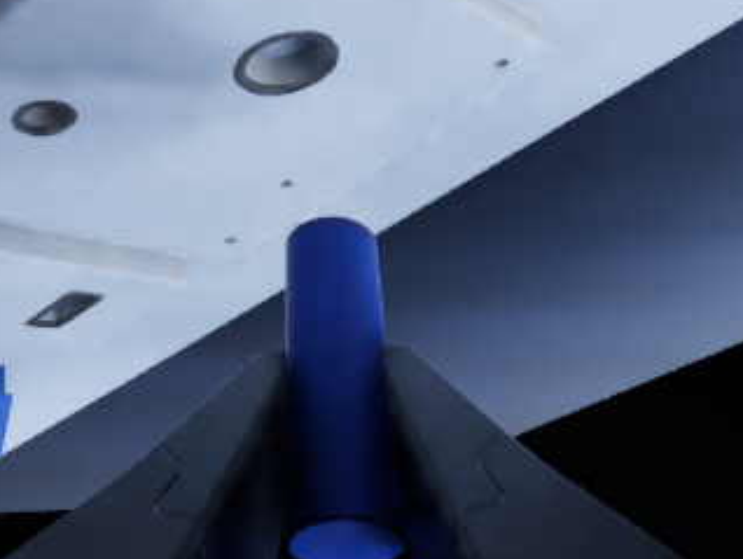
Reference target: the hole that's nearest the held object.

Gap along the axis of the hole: 37.7 mm
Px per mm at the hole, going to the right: 5.0

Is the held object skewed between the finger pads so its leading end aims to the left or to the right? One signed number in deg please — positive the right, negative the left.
-0.8
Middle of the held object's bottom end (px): (330, 244)
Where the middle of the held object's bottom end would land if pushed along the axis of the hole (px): (286, 70)
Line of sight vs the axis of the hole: 56.7°

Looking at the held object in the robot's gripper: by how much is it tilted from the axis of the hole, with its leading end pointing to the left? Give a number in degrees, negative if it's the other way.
-9.4

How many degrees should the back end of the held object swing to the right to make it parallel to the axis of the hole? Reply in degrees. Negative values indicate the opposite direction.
9.4
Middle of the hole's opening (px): (286, 64)
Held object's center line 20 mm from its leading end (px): (336, 346)

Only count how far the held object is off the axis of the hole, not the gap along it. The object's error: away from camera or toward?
Away from the camera.

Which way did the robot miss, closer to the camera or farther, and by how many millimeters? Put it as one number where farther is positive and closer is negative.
+2.1 mm

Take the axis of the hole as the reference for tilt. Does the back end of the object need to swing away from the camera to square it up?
Yes

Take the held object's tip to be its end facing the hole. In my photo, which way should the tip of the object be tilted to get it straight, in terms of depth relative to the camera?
Toward the camera
